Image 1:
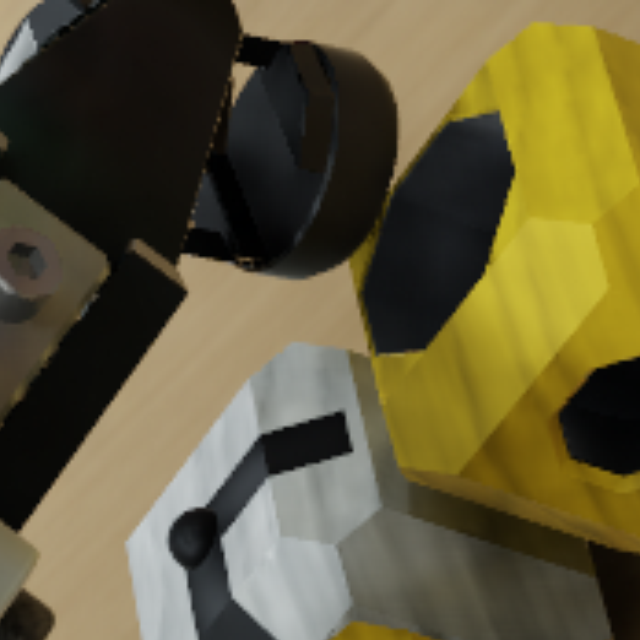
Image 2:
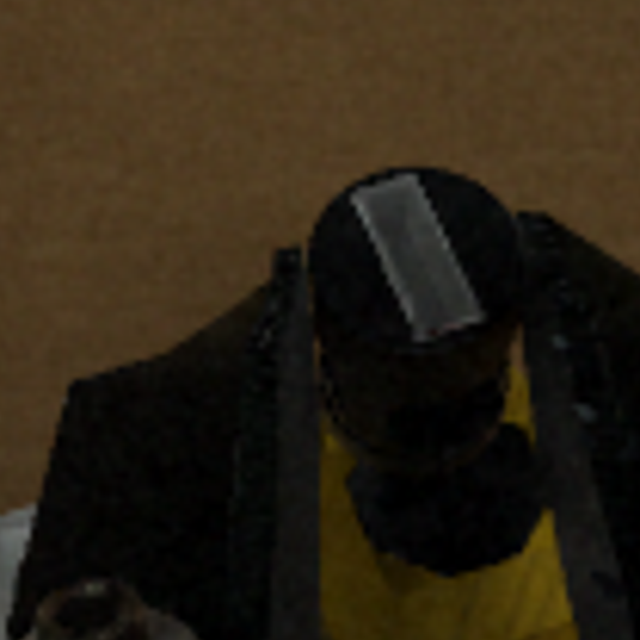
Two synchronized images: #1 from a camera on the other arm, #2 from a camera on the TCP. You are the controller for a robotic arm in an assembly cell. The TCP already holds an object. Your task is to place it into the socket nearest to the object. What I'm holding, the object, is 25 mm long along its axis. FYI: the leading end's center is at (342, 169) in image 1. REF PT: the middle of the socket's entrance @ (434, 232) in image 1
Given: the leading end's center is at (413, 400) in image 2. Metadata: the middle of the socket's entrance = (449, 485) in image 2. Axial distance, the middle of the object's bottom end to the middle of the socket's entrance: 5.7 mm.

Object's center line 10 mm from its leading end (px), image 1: (221, 146)
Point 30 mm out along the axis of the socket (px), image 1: (67, 106)
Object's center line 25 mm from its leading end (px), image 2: (416, 256)
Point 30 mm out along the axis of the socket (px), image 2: (466, 276)
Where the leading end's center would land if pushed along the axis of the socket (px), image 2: (411, 435)
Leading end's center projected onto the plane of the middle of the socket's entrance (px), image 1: (411, 193)

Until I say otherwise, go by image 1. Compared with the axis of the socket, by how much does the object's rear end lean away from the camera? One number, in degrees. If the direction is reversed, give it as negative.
-5

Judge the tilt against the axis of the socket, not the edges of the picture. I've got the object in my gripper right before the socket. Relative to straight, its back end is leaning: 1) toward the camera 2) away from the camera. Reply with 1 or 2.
1

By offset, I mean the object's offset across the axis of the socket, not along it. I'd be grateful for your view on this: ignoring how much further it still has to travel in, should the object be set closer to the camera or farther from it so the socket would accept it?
closer

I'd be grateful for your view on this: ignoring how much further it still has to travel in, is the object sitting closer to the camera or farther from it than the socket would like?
farther

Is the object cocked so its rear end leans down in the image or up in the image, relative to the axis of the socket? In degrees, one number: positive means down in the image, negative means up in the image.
7

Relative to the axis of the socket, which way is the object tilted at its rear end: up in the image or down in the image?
Down

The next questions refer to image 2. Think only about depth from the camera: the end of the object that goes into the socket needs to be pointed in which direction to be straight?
Toward the camera
